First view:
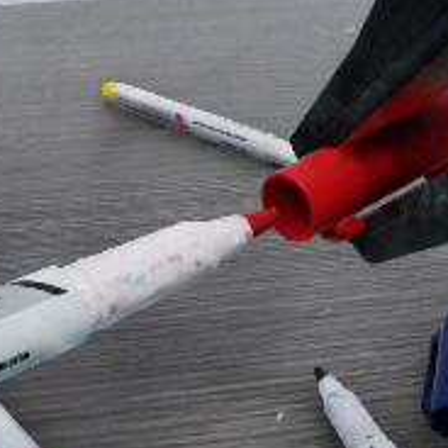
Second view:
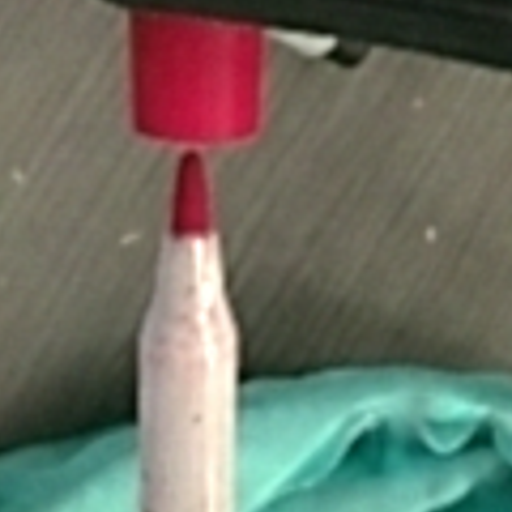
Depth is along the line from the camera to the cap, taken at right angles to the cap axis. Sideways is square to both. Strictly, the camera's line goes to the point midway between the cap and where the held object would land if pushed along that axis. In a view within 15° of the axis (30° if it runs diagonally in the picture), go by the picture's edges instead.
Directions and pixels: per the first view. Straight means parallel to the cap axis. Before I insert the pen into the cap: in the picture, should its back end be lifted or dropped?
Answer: Dropped
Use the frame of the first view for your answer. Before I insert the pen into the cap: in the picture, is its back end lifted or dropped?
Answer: Lifted
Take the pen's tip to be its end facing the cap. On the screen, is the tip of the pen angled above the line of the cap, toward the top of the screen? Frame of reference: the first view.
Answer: No
